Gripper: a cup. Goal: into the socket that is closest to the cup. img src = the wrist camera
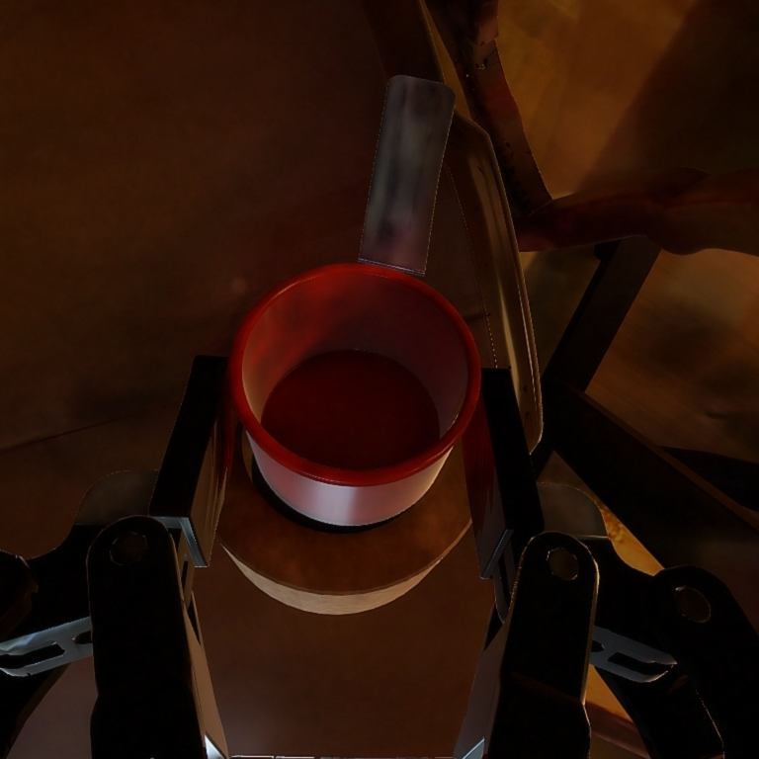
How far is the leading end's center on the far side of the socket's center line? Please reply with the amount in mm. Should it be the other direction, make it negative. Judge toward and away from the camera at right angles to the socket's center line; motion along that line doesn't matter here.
0.9
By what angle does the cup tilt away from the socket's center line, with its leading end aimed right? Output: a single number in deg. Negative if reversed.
0
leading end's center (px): (350, 430)
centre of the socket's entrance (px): (342, 434)
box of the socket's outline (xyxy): [241, 349, 439, 532]
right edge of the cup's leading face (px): (446, 438)
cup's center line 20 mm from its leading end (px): (353, 395)
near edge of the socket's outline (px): (333, 533)
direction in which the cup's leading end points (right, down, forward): [-0.08, 0.48, 0.88]
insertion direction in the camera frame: [-0.08, 0.46, 0.88]
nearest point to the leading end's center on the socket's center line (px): (342, 432)
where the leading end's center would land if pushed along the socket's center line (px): (350, 431)
